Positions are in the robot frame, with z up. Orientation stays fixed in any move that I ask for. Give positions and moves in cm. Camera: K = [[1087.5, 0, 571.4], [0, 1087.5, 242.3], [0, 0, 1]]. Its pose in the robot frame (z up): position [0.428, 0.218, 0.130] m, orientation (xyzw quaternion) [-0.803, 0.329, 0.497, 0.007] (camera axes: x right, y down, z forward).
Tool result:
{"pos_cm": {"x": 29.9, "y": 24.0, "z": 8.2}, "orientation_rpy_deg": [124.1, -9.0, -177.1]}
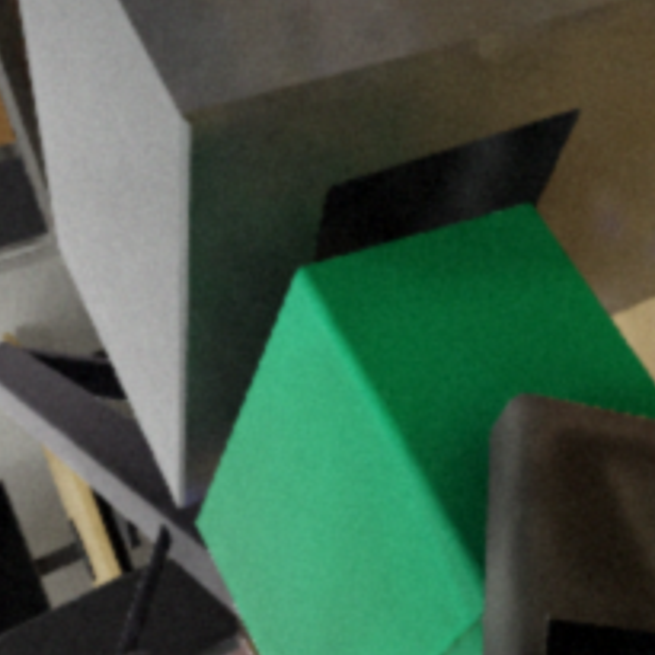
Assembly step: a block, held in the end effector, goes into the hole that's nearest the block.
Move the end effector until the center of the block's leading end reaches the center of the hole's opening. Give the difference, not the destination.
{"x": 0.3, "y": 0.7, "z": -1.2}
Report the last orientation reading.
[124.1, -9.0, -177.1]
